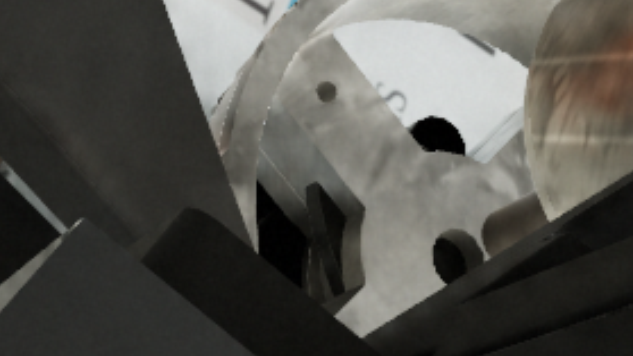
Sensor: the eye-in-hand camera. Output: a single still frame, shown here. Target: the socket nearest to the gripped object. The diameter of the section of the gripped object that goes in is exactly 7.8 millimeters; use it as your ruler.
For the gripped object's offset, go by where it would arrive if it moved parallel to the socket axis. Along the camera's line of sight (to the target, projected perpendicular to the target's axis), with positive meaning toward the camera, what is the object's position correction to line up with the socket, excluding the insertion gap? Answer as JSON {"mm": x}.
{"mm": 3.7}

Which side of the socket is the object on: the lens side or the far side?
the far side

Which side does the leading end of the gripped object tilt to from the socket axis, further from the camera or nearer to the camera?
Further
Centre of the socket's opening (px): (458, 259)
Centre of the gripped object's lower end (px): (507, 237)
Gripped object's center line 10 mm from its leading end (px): (547, 218)
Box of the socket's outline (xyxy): [433, 229, 484, 289]
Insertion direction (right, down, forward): [-0.66, 0.34, 0.67]
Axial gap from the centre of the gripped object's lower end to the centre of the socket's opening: 6.5 mm
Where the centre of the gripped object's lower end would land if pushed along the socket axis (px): (478, 250)
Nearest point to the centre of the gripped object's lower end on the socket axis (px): (487, 246)
